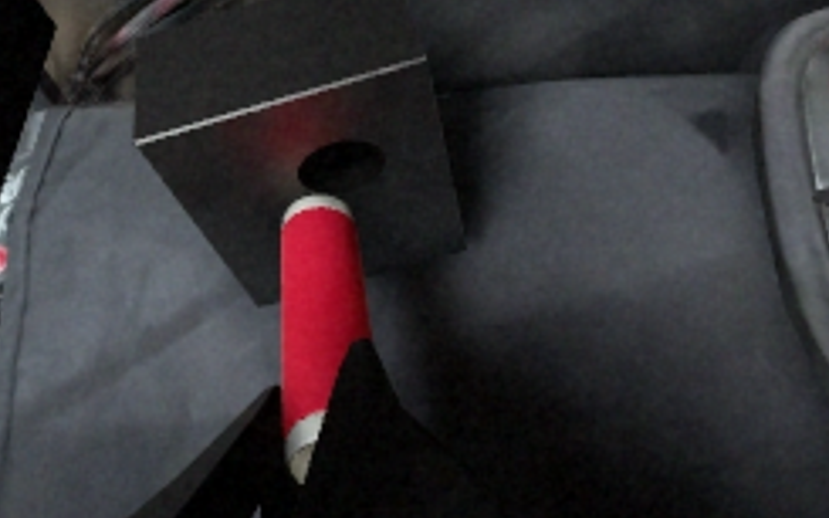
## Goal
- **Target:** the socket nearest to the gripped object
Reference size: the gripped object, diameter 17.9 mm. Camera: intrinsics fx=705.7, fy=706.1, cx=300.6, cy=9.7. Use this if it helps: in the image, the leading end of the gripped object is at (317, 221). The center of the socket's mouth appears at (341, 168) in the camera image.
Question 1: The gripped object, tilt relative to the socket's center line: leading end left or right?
right
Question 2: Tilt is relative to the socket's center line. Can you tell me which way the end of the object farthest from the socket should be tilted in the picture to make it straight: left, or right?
Right
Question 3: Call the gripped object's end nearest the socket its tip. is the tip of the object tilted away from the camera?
yes
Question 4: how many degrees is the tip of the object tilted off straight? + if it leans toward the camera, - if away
-17°
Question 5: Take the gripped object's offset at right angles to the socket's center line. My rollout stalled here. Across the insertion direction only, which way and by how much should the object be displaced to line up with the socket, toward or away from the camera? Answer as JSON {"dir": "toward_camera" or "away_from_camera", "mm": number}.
{"dir": "toward_camera", "mm": 12.0}
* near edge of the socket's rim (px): (337, 141)
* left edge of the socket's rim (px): (298, 177)
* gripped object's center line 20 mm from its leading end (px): (323, 287)
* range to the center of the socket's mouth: 17.0 cm
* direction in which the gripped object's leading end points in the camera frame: [-0.03, -0.45, 0.89]
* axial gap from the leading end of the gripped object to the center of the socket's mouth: 5.1 mm
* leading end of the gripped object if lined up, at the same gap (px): (346, 186)
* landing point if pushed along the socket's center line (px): (314, 202)
